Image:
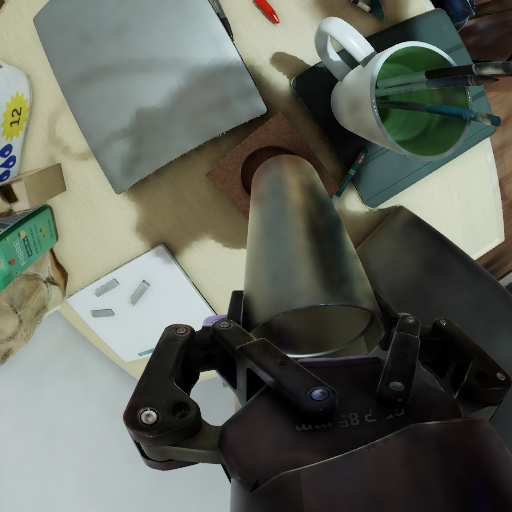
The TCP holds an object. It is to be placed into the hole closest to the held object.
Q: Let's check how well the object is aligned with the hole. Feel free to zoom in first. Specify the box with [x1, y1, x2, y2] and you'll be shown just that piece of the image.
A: [110, 100, 390, 380]
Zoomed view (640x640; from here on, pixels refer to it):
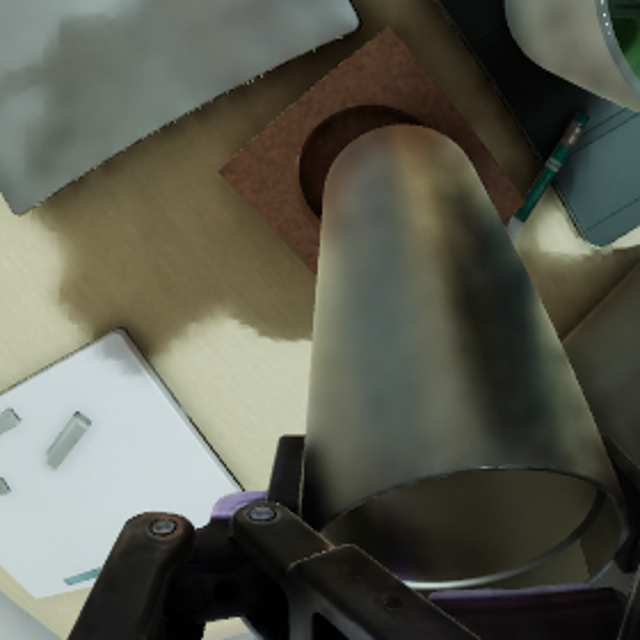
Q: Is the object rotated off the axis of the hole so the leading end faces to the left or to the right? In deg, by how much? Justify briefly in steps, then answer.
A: Leading end at (401, 195)
50 mm back along its center line: (412, 250)
If it were straight, that would be at (406, 227)
The difference has a component of 7.1 px to the right
At about 2.51 px/mm, that's 7.1 / 2.51 = 2.8 mm
Its rear end leans asin(2.8 / 50) = 3° that way, so its leading end points to the left
Final answer: left, 3 degrees
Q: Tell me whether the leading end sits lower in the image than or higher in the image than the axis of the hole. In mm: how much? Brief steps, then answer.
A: Leading end at (401, 195), hole at (371, 180)
Gap along the axis ≈ 13.1 mm
Pushed straight in, it lands at (399, 188)
Its miss has a component of 6.8 px toward the bottom of the picture
Scale that way ≈ 1.96 px/mm
Offset = 6.8 / 1.96 = 3.5 mm
Final answer: lower, 3.5 mm
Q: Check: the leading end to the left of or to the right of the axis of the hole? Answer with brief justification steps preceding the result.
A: Leading end at (401, 195), hole at (371, 180)
Gap along the axis ≈ 13.1 mm
Pushed straight in, it lands at (399, 188)
Its miss has a component of 28.6 px to the right
Scale that way ≈ 2.04 px/mm
Offset = 28.6 / 2.04 = 14.0 mm
Final answer: right
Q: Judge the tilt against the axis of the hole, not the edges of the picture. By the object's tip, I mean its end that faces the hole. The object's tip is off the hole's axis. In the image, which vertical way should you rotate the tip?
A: Down
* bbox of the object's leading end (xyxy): [324, 123, 475, 259]
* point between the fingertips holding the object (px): (444, 450)
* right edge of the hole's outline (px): (448, 183)
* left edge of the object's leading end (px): (324, 195)
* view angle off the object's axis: 27 degrees
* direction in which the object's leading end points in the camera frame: [0.00, -0.66, 0.75]
